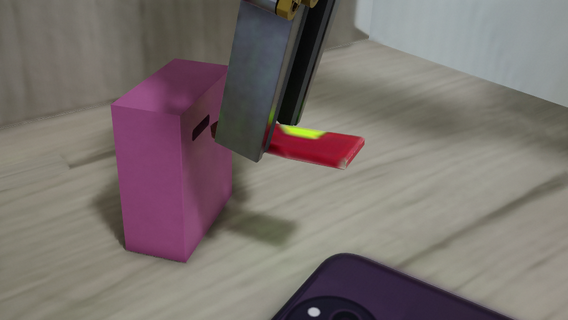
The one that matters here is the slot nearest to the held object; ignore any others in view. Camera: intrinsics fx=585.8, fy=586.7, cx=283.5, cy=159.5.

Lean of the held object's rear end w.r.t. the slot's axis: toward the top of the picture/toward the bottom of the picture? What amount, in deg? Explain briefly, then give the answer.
Leading end at [213, 126]
50 mm back along its center line: [310, 144]
If it were straight, that would be at [315, 142]
The difference has a component of 2.1 px toward the bottom of the picture
At about 2.23 px/mm, that's 2.1 / 2.23 = 0.9 mm
Its rear end leans asin(0.9 / 50) = 1° that way, so its leading end points toward the top of the picture
Final answer: Down, 1 degree
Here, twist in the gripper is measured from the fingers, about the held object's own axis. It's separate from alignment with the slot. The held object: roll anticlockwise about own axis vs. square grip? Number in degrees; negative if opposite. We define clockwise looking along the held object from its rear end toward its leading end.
2
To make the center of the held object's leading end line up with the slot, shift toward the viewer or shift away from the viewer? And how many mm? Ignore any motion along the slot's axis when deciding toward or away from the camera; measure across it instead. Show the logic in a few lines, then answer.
Leading end at [213, 126], slot at [201, 127]
Gap along the axis ≈ 6.4 mm
Pushed straight in, it lands at [200, 124]
Its miss has a component of 0.6 px toward the viewer
Scale that way ≈ 0.75 px/mm
Offset = 0.6 / 0.75 = 0.8 mm
Final answer: Away, 0.8 mm
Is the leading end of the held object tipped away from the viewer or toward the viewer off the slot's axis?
Away
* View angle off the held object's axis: 60 degrees
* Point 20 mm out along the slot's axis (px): [240, 133]
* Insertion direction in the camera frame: [-0.96, -0.16, 0.21]
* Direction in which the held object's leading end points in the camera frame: [-0.90, -0.18, 0.39]
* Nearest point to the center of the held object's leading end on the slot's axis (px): [213, 129]
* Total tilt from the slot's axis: 11 degrees
